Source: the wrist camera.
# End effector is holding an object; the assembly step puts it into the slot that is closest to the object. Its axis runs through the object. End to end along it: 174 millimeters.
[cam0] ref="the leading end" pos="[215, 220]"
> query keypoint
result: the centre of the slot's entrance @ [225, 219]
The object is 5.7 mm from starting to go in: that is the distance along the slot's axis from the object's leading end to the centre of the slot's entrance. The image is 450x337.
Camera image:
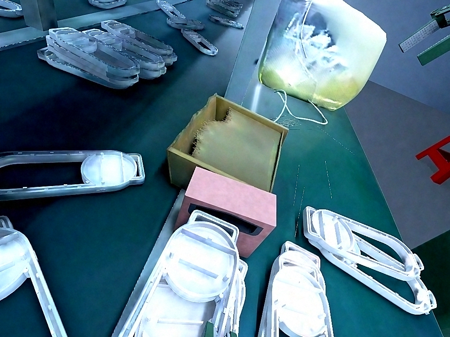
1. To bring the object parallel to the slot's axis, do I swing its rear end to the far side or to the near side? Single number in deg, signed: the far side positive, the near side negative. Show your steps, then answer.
If it were straight, the object would be seen about 55° from end-on
It's seen about 54° from end-on
Its rear end leans 55 - 54 = 1° to the near side, so its leading end points to the far side
Answer: 1
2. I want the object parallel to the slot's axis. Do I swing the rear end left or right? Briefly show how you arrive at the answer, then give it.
Leading end at [215, 220]
50 mm back along its center line: [198, 268]
If it were straight, that would be at [203, 270]
The difference has a component of 6.1 px left
At about 1.22 px/mm, that's 6.1 / 1.22 = 5.0 mm
Its rear end leans asin(5.0 / 50) = 6° that way, so its leading end points right
Answer: right
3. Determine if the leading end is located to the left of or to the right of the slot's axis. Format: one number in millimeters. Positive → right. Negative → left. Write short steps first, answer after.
Leading end at [215, 220], slot at [225, 219]
Gap along the axis ≈ 5.7 mm
Pushed straight in, it lands at [217, 216]
Its miss has a component of 9.1 px left
Scale that way ≈ 1.0 px/mm
Offset = 9.1 / 1.0 = 9.1 mm
Answer: -9.1
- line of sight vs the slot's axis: 55°
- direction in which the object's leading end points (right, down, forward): [0.26, -0.61, 0.75]
